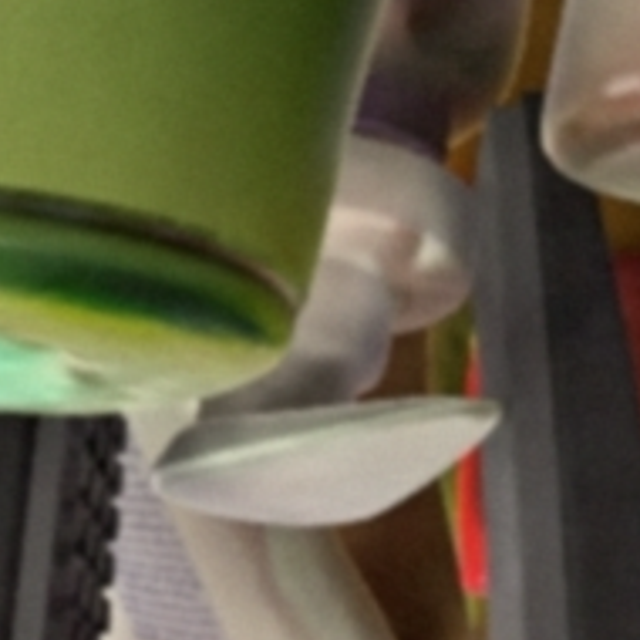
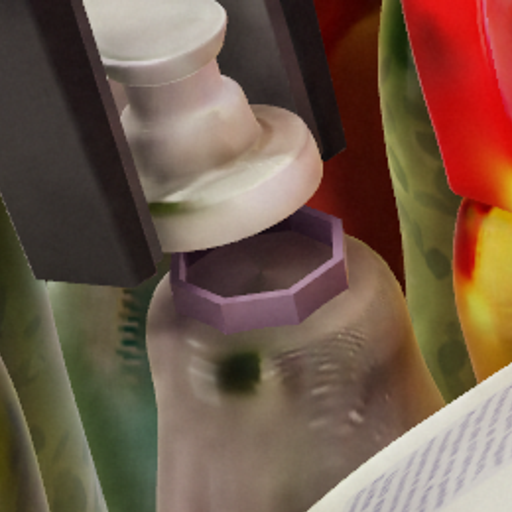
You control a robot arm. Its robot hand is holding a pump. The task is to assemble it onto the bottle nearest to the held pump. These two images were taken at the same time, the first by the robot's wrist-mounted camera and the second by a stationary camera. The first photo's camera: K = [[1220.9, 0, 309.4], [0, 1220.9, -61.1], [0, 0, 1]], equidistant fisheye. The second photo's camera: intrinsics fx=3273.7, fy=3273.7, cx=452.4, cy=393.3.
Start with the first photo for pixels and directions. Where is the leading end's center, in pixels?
[314, 206]
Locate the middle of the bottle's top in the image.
[317, 163]
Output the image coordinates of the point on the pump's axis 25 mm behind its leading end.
[287, 467]
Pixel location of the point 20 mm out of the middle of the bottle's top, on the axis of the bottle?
[297, 360]
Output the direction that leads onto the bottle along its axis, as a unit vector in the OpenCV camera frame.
[0.10, -0.85, 0.52]
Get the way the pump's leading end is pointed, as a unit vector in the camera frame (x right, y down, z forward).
[0.09, -0.77, 0.64]
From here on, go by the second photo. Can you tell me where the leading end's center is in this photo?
[218, 199]
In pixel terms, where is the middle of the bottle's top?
[255, 250]
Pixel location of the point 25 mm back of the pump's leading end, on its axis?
[167, 42]
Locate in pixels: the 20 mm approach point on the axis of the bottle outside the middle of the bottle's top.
[231, 130]
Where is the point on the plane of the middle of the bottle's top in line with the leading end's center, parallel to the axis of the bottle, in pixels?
[226, 238]
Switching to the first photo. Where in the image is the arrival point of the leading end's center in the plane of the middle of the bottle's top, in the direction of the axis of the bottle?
[321, 141]
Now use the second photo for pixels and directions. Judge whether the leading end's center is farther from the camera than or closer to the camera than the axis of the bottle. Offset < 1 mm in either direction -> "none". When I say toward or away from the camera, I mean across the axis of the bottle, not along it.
Farther
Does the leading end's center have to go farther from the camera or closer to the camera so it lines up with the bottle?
Closer
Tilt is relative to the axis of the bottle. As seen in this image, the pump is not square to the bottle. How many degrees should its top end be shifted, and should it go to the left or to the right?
6 degrees, to the right
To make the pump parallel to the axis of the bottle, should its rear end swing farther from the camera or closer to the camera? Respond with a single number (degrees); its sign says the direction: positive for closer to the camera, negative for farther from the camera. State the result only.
6
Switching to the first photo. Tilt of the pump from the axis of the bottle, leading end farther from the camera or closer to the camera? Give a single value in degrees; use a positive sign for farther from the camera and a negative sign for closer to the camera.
8
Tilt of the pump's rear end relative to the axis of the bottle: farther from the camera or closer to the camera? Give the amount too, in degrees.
Closer, 8 degrees
